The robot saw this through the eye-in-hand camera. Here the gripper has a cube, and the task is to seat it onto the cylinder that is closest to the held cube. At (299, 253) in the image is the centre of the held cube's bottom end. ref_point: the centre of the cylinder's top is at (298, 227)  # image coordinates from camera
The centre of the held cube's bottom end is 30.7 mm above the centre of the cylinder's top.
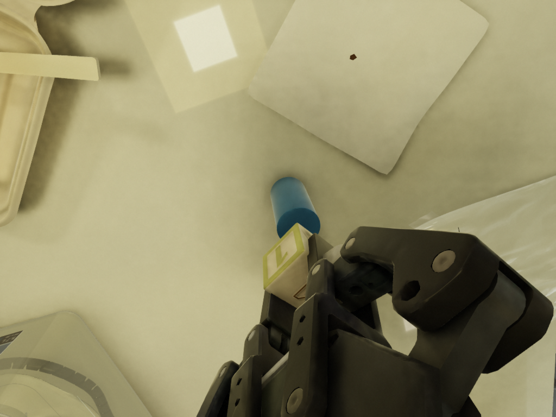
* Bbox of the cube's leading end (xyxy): [261, 220, 335, 284]
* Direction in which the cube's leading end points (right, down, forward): [-0.07, -0.41, 0.91]
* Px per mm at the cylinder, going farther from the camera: 1.3
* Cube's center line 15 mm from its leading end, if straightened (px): (303, 269)
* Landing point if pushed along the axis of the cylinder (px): (291, 228)

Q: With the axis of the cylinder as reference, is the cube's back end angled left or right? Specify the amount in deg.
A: 1 deg left

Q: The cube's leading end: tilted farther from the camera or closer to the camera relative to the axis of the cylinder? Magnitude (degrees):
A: 1 deg farther

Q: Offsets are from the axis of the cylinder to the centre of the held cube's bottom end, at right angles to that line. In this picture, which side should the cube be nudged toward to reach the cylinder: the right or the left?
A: It should be nudged toward the right.
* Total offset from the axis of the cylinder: 4.5 mm
